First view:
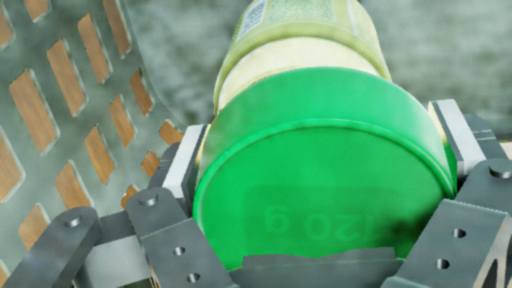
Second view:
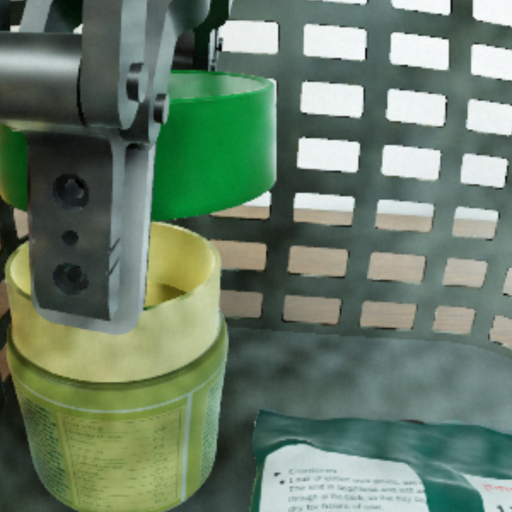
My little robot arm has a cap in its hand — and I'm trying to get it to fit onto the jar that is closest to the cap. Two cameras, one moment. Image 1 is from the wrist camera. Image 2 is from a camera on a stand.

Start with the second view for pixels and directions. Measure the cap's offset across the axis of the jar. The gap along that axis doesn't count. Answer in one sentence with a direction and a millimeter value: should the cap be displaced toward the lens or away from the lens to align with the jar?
It should be displaced 9 mm away from the lens.

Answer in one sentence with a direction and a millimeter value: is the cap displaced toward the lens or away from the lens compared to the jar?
It is displaced 9 mm toward the lens.

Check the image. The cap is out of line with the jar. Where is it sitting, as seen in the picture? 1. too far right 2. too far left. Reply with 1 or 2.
1

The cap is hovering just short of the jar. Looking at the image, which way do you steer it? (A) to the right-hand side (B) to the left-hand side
B

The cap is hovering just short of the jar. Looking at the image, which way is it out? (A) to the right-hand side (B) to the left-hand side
A

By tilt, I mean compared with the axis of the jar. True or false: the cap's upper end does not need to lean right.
false

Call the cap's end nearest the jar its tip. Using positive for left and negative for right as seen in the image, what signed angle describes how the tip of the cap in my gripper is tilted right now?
-2°

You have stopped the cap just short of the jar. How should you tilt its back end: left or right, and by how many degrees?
Right, 2°
